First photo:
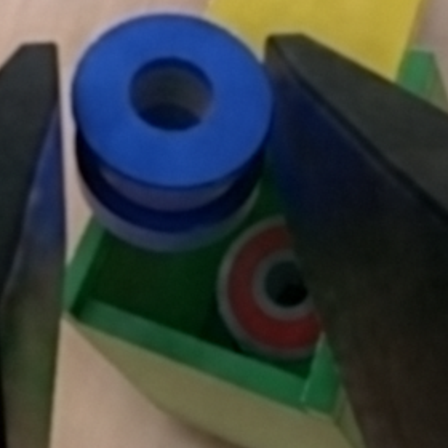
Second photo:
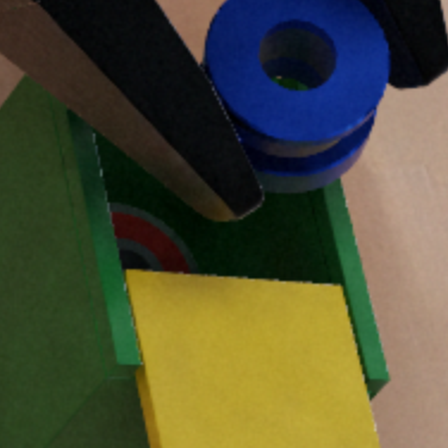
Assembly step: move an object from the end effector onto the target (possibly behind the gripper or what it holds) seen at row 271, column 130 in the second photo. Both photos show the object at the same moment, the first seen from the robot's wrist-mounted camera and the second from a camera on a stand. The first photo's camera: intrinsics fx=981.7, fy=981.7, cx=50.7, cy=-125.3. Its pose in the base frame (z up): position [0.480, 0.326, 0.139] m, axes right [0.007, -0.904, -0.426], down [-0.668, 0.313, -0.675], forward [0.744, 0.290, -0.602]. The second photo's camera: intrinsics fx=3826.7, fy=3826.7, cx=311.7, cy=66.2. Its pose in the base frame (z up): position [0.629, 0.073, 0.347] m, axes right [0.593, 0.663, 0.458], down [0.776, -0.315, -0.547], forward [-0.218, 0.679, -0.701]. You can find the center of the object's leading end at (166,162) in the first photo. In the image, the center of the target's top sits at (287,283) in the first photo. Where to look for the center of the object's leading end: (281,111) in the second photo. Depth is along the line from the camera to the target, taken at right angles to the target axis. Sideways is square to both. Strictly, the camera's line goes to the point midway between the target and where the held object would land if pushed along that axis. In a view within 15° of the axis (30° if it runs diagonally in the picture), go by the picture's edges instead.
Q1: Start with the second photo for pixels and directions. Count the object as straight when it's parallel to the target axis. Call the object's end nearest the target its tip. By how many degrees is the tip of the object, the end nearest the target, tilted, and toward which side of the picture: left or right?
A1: 11° to the right
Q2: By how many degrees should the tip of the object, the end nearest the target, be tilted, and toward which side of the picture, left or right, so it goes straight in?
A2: 11° to the left
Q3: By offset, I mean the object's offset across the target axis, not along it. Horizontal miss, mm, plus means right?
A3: 1.5 mm
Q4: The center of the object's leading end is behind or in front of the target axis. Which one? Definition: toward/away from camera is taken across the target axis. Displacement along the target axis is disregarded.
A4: behind
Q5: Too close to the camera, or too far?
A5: Too far.
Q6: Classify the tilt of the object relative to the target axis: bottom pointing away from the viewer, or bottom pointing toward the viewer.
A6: away
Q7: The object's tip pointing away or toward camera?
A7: away
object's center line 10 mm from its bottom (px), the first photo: (169,114)
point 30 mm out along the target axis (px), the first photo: (209,166)
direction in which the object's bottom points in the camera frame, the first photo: [0.05, 0.69, 0.72]
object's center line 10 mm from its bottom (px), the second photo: (293,71)
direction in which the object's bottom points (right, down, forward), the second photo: [-0.13, 0.44, 0.89]
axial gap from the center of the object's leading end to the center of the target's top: 32.2 mm
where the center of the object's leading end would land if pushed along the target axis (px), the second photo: (156,261)
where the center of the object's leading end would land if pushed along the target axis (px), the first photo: (255,287)
